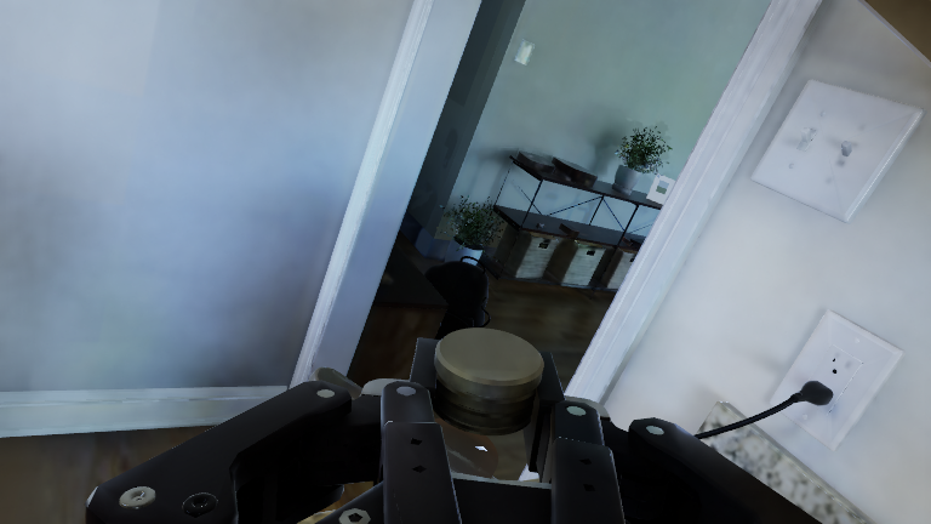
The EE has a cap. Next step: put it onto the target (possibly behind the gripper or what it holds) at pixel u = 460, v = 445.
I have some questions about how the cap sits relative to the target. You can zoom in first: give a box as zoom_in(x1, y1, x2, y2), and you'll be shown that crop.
zoom_in(400, 294, 630, 524)
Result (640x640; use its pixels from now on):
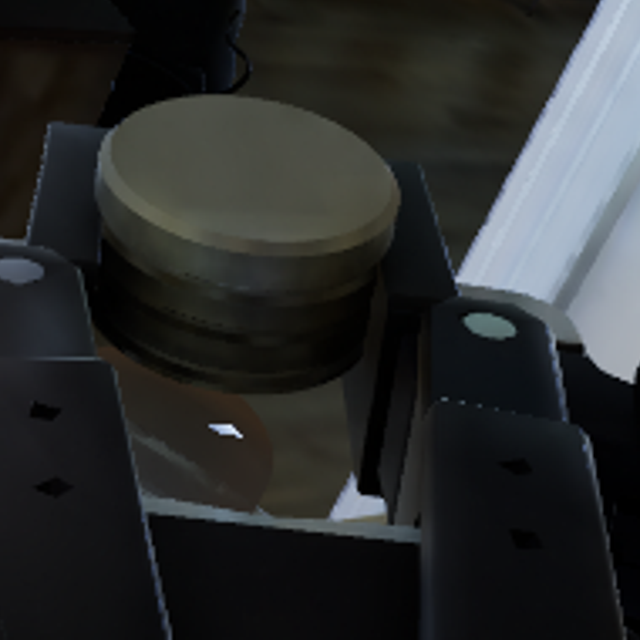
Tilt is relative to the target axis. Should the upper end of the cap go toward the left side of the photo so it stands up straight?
No
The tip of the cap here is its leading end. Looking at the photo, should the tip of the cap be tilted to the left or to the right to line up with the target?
To the left.
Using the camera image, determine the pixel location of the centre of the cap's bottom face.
(228, 302)
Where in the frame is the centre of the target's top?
(167, 423)
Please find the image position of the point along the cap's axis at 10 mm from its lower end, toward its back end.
(241, 220)
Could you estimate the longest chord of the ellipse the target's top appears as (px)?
230
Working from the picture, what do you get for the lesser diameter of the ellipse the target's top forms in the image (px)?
139
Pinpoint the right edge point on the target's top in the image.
(272, 477)
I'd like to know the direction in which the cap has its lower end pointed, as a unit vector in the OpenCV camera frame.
[-0.13, 0.93, 0.35]
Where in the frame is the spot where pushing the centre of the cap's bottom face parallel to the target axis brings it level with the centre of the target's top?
(172, 421)
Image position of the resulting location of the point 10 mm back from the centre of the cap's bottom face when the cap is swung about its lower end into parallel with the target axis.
(263, 226)
